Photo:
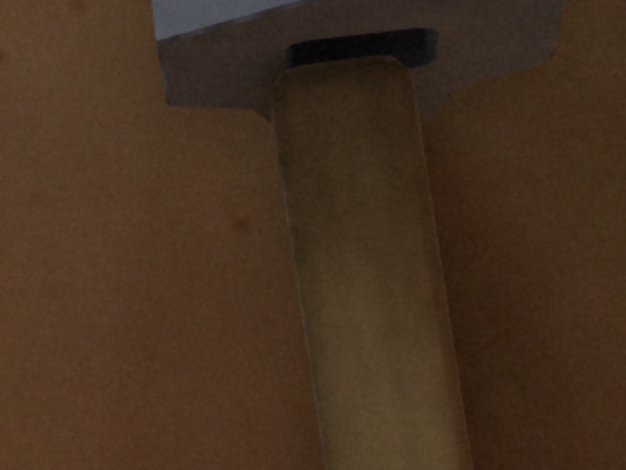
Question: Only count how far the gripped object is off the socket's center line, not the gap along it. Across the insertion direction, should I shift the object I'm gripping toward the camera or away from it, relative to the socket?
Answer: I should shift it toward the camera.

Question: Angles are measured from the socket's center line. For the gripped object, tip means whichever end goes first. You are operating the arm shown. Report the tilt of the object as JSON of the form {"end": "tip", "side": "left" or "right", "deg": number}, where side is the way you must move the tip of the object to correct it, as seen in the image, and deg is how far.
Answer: {"end": "tip", "side": "right", "deg": 1.5}

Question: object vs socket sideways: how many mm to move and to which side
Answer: 4 mm, right

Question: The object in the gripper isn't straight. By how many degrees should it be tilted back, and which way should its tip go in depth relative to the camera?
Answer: 6.6°, tip toward the camera

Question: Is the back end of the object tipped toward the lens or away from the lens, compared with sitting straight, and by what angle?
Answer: Toward the lens, 6.6°
